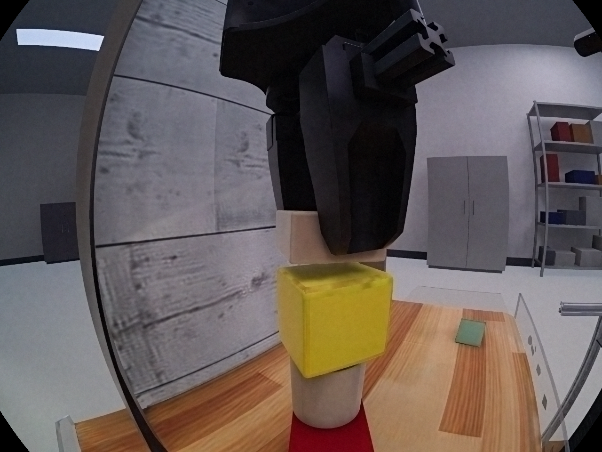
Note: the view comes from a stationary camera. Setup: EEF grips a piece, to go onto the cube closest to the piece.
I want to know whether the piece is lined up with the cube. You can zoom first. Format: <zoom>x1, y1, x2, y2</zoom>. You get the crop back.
<zoom>220, 160, 440, 380</zoom>
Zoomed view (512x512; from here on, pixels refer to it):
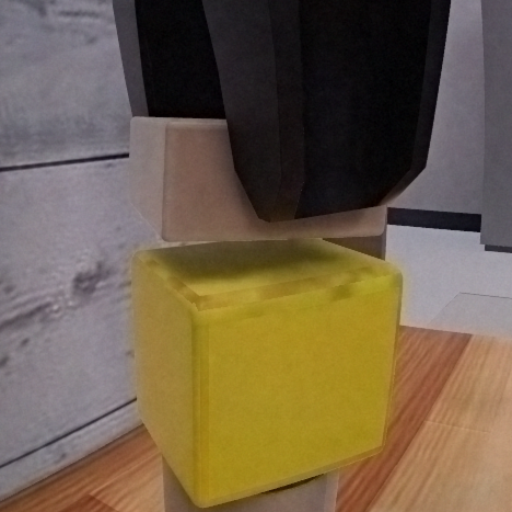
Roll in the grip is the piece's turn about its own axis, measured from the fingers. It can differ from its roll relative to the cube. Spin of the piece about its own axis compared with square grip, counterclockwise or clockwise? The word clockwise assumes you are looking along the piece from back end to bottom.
Clockwise
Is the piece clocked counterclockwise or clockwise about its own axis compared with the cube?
Clockwise
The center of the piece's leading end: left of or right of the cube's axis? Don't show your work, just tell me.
Left
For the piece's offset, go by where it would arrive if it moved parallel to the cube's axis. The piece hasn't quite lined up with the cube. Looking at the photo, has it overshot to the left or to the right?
It has overshot to the left.
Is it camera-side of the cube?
No.
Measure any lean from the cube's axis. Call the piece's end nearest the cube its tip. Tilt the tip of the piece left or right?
Right
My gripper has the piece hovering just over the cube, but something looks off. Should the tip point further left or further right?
Further right.
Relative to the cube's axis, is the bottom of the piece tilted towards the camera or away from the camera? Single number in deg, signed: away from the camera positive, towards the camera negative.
-1.4
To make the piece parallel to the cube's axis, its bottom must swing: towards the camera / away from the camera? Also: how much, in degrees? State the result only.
Away, 1.4 deg
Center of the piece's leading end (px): (243, 219)
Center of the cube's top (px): (260, 256)
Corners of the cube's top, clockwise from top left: (131, 244), (299, 227), (407, 265), (195, 301)
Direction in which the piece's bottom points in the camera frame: [-0.04, 1.00, 0.06]
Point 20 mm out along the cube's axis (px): (259, 110)
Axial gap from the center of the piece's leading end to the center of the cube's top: 4.4 mm
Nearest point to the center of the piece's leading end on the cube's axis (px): (260, 225)
